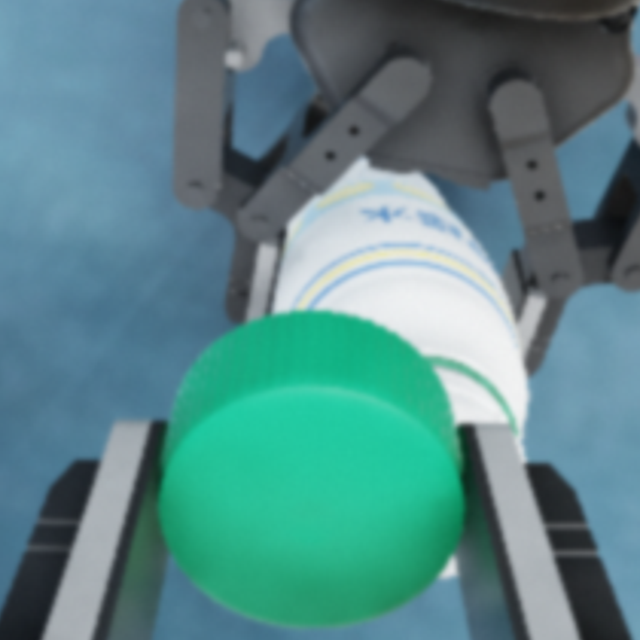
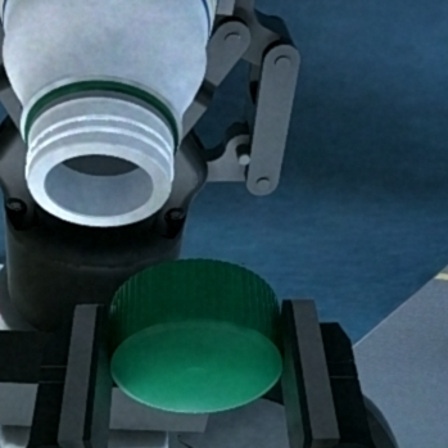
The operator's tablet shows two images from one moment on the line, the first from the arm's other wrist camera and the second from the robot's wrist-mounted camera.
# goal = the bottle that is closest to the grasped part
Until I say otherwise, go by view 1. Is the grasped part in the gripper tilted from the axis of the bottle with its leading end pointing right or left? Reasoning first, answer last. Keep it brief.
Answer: Leading end at (312, 431)
10 mm back along its center line: (311, 479)
If it were straight, that would be at (312, 465)
The difference has a component of 2.8 px left
At about 7.25 px/mm, that's 2.8 / 7.25 = 0.4 mm
Its back end leans asin(0.4 / 10) = 2° that way, so its leading end points right
So: right

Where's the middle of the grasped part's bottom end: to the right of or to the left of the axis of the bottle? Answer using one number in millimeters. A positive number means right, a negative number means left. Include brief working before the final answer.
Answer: Leading end at (312, 431), bottle at (432, 491)
Gap along the axis ≈ 23.3 mm
Pushed straight on, it lands at (312, 369)
Its miss has a component of 100.9 px left
Scale that way ≈ 5.66 px/mm
Offset = 100.9 / 5.66 = 17.8 mm
So: -17.8

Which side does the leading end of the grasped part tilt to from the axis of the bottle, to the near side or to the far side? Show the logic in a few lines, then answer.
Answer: Leading end at (312, 431)
10 mm back along its center line: (311, 479)
If it were straight, that would be at (312, 465)
The difference has a component of 15.2 px to the far side
At about 6.9 px/mm, that's 15.2 / 6.9 = 2.2 mm
Its back end leans asin(2.2 / 10) = 13° that way, so its leading end points to the near side
So: near side

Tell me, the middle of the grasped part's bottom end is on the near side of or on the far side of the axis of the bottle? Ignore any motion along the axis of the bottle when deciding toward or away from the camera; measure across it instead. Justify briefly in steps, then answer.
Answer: View 1: leading end at (312, 431), bottle at (432, 491)
View 2: leading end at (194, 314), bottle at (99, 188)
Let g be the gap along the axis, d the offset away from view 1's camera, and s the offset to the right in view 1
s ≈ -17.8 mm
In view 1 it looks -11.7 mm out along the axis: 0.5 g + 0.86 d + 0.09 s = -11.7
In view 2 it looks 29.6 mm out along the axis: 0.82 g - 0.54 d + 0.18 s = 29.6
Solving: g = 23.3 mm, d = -25.3 mm
So: near side

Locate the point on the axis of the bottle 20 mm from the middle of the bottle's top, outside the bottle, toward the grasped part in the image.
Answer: (449, 560)

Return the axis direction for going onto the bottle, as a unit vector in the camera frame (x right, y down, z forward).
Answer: [0.01, -0.11, 0.99]

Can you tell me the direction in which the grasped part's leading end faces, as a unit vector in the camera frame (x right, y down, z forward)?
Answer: [0.02, -0.33, 0.94]

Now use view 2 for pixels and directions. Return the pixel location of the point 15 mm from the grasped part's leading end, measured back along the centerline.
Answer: (195, 365)

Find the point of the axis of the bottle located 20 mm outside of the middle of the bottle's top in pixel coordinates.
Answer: (96, 262)

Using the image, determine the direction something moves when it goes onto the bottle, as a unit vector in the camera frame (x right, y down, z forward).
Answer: [0.02, -0.90, 0.44]

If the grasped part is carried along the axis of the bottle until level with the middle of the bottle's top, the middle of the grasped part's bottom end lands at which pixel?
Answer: (192, 234)
